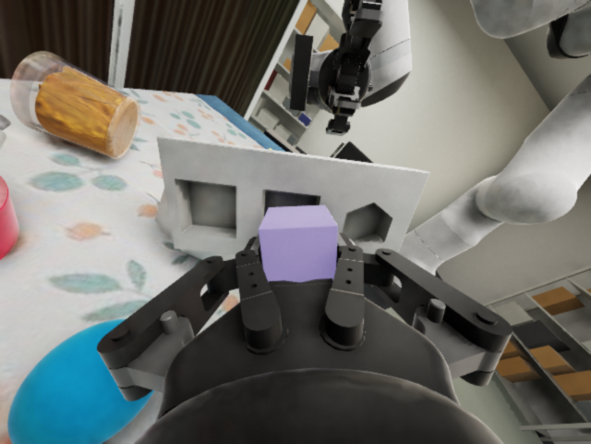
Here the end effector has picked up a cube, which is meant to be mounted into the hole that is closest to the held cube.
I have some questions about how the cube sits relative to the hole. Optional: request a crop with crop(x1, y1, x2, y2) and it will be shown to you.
crop(240, 180, 360, 300)
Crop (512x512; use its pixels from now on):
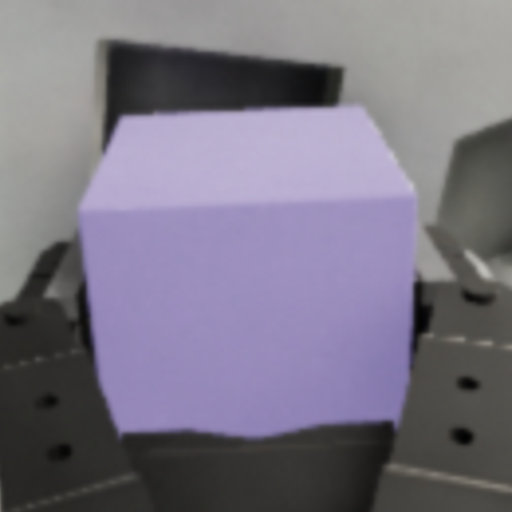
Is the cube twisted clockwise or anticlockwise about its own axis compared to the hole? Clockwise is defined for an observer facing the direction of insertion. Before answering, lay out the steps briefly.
Across its leading end, its midline runs from [131, 226] to [360, 216]
Matched to the hole, that would run from [131, 208] to [359, 233]
So it's rolled about 9° anticlockwise
So: Anticlockwise
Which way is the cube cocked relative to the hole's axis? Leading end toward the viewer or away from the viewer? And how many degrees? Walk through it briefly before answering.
Leading end at [246, 221]
50 mm back along its center line: [253, 349]
If it were straight, that would be at [254, 360]
The difference has a component of 10.5 px toward the viewer
At about 5.3 px/mm, that's 10.5 / 5.3 = 2.0 mm
Its tail end leans asin(2.0 / 50) = 2° that way, so its leading end points away from the viewer
So: 2 degrees away
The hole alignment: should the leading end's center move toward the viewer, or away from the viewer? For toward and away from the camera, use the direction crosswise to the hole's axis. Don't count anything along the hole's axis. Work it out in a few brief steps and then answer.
Leading end at [246, 221], hole at [208, 168]
Gap along the axis ≈ 2.5 mm
Pushed straight in, it lands at [245, 216]
Its miss has a component of 48.2 px away from the viewer
Scale that way ≈ 4.2 px/mm
Offset = 48.2 / 4.2 = 11.5 mm
So: Toward
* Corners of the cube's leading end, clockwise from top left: [120, 115], [362, 104], [359, 316], [141, 326]
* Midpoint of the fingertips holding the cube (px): [246, 261]
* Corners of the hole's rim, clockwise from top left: [96, 37], [345, 67], [306, 282], [85, 259]
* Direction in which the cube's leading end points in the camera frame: [-0.01, -0.35, 0.94]
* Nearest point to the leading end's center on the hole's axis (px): [208, 172]
